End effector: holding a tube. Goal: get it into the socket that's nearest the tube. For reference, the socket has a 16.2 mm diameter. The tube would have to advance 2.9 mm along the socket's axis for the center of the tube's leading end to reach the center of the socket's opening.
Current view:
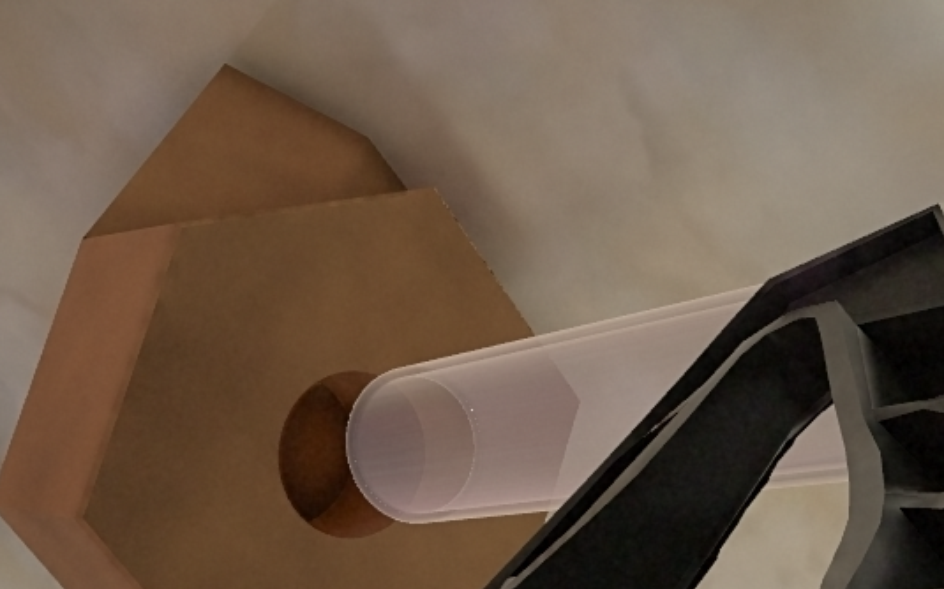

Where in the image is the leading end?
(415, 444)
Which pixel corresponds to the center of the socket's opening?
(353, 454)
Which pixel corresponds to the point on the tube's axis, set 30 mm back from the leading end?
(596, 414)
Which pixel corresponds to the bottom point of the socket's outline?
(347, 538)
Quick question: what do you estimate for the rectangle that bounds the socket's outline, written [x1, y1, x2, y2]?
[278, 370, 425, 538]
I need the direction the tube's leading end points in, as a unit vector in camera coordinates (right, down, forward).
[-0.55, 0.11, 0.83]
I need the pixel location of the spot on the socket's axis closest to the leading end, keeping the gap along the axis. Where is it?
(368, 455)
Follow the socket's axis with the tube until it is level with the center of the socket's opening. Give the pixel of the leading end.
(399, 443)
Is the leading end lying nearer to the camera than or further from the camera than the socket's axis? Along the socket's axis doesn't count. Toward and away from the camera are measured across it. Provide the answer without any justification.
Further
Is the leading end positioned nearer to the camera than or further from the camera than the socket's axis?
Further
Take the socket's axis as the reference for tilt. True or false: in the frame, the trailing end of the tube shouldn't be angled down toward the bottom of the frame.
False
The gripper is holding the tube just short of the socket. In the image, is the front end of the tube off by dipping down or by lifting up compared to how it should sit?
down
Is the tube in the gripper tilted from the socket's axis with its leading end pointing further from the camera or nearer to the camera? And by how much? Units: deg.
Further, 2°
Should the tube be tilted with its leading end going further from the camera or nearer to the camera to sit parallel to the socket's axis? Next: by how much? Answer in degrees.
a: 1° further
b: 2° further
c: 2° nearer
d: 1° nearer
c
